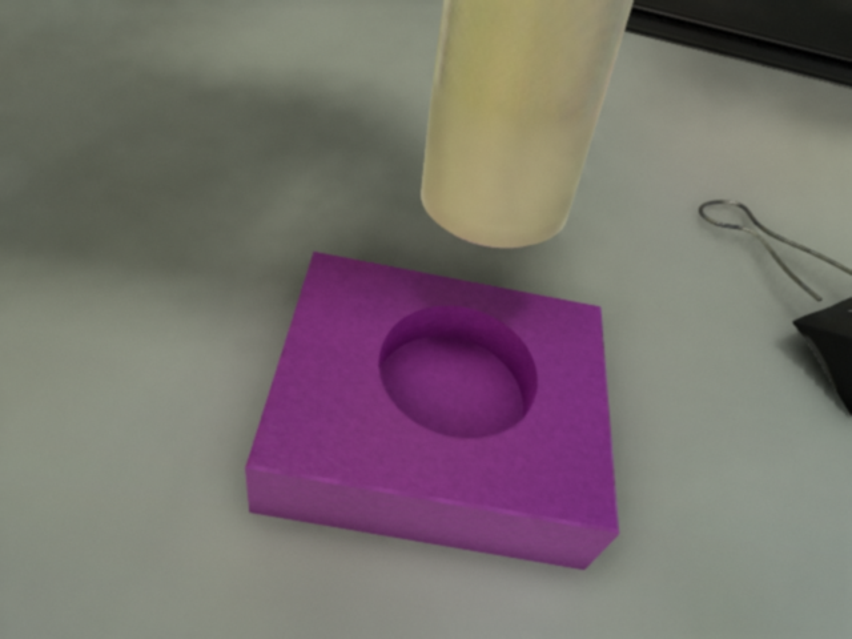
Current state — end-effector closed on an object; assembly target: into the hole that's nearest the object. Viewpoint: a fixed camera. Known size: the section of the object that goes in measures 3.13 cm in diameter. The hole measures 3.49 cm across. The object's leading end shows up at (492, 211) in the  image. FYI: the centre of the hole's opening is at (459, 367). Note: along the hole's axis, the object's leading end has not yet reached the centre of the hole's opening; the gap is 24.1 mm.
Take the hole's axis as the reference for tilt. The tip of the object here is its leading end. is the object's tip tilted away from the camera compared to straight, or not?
no
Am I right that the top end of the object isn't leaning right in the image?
Yes
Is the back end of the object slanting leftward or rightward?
It slants leftward.
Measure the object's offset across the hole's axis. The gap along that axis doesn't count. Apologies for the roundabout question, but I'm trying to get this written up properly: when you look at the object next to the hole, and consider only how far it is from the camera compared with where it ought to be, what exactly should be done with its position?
Move it closer to the camera
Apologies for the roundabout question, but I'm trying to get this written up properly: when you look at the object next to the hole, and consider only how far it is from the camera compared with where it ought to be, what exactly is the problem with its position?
It's too far from the camera
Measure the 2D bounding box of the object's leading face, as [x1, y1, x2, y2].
[424, 176, 559, 253]
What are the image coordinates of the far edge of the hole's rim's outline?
(476, 310)
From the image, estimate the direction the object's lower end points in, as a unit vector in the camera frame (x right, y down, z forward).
[-0.11, 0.73, 0.67]
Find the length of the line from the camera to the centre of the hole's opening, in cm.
14.6 cm
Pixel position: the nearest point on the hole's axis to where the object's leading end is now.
(484, 293)
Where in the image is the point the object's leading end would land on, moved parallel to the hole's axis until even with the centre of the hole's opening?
(468, 287)
